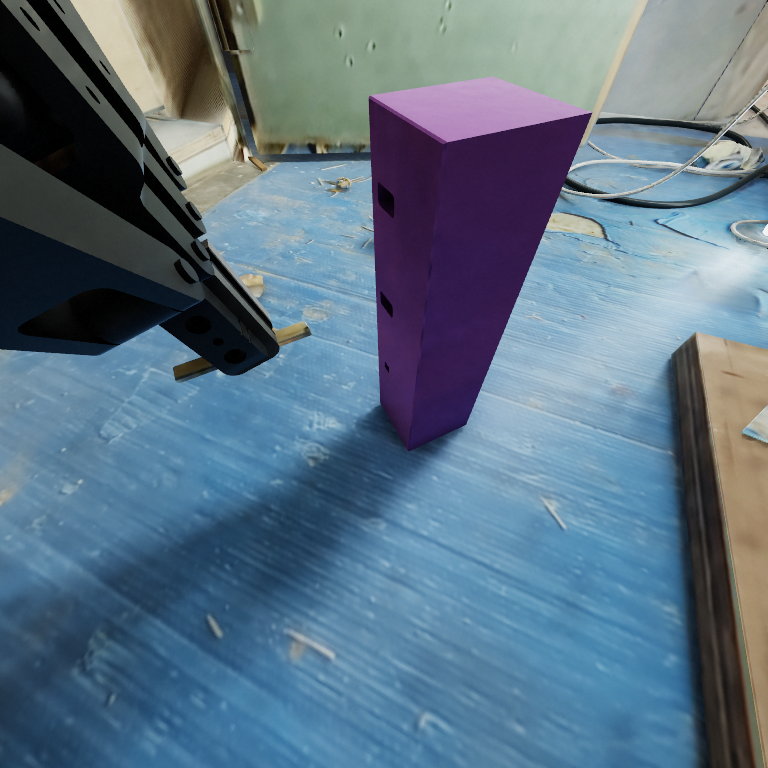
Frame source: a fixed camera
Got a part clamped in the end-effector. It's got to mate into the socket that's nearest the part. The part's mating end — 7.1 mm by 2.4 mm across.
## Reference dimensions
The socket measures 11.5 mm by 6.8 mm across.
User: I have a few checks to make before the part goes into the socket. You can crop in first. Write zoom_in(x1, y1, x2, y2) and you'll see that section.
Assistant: zoom_in(250, 240, 450, 440)
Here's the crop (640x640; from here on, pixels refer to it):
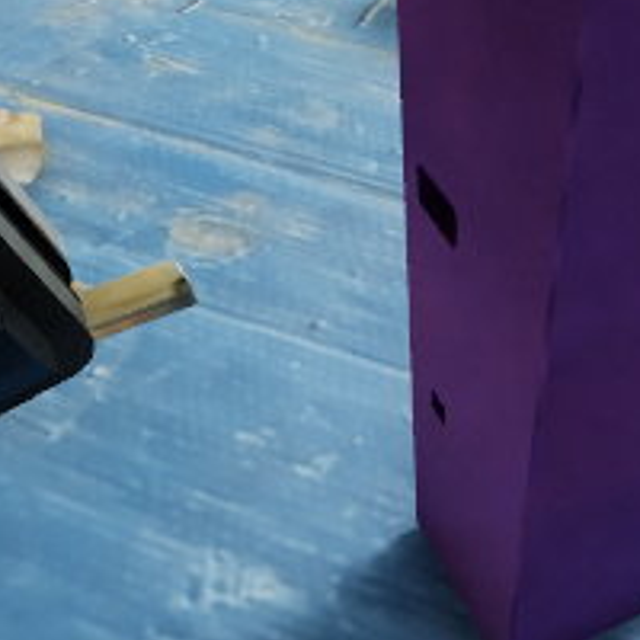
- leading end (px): (190, 279)
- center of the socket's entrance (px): (436, 206)
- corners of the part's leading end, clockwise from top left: (180, 253), (196, 291), (201, 304), (185, 267)
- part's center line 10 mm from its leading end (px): (112, 307)
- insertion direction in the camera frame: [0.90, -0.36, 0.25]
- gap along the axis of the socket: 32.5 mm
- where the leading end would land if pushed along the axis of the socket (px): (428, 200)
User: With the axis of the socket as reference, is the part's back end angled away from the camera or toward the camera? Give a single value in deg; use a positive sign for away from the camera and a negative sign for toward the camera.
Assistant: 4.3
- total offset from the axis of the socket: 2.7 mm
